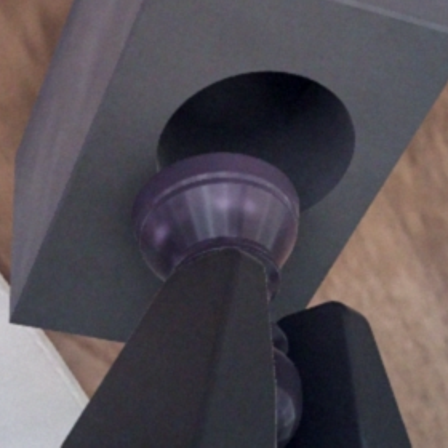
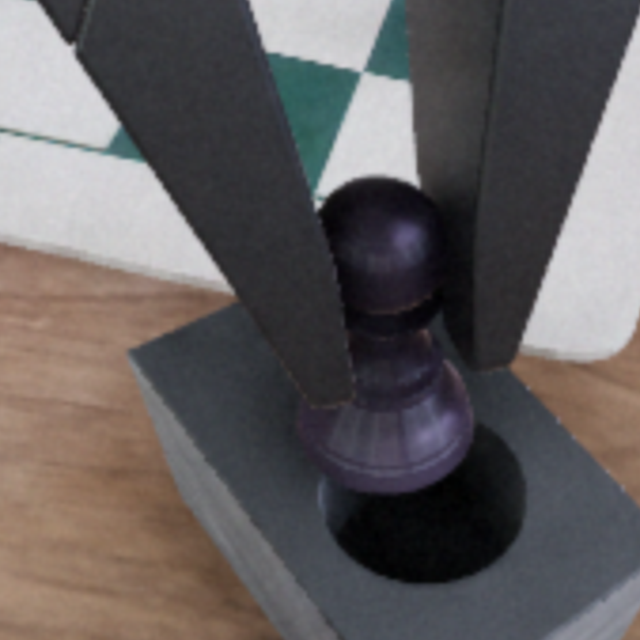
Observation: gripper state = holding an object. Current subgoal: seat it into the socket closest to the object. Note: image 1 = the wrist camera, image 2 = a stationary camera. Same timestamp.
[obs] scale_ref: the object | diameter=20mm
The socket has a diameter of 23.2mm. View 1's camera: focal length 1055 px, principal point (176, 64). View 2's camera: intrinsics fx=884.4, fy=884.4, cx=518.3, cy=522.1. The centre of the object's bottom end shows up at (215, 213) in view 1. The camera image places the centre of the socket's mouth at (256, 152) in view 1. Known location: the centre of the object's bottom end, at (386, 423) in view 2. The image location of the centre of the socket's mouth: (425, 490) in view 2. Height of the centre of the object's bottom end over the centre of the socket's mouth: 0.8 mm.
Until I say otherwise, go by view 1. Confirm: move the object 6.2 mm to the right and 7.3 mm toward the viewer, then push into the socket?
No. Swing the object's tail end 2° to the right and 2° toward the viewer, pivoting on its leading end. Then make that move, and push it straight in.
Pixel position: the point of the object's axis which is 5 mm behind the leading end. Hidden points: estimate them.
(219, 244)
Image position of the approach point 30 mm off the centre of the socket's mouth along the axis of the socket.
(308, 361)
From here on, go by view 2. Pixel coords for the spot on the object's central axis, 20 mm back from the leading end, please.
(382, 292)
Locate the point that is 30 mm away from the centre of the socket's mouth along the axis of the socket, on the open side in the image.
(439, 301)
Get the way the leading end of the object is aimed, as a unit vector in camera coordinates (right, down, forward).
[-0.10, 0.53, 0.84]
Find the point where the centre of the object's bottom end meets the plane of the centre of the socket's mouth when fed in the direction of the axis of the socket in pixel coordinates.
(386, 427)
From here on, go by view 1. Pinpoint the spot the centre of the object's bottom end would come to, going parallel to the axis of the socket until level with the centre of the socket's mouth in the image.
(214, 208)
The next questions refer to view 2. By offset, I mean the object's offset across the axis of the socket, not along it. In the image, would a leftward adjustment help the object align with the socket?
No
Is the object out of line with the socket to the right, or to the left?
left
